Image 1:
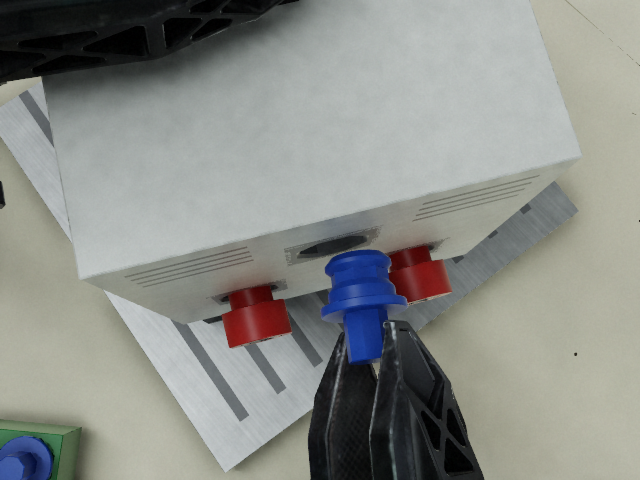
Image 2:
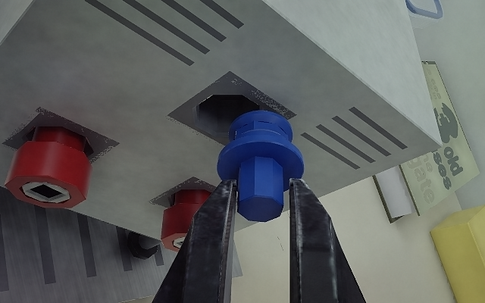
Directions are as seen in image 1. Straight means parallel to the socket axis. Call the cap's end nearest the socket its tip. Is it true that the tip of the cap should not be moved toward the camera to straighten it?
No
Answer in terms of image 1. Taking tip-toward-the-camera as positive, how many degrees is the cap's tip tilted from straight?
-6 degrees
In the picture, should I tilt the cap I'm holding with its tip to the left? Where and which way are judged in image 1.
Yes
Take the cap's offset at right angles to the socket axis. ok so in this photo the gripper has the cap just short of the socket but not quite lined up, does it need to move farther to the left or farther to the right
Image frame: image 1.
farther to the left
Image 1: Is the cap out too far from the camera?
No
